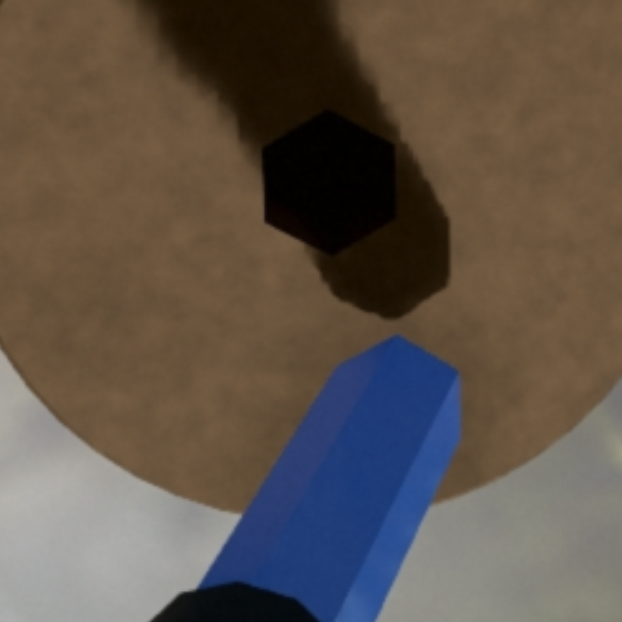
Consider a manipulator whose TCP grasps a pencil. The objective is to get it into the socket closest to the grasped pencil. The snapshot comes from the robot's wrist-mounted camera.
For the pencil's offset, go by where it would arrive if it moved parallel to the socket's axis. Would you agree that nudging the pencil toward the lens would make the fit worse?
No

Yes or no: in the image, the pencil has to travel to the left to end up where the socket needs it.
Yes

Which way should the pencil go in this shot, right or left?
It should go left.

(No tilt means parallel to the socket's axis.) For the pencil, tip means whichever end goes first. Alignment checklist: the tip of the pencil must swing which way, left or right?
left

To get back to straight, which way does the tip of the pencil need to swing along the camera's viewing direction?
Toward the camera

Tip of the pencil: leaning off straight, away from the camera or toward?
Away
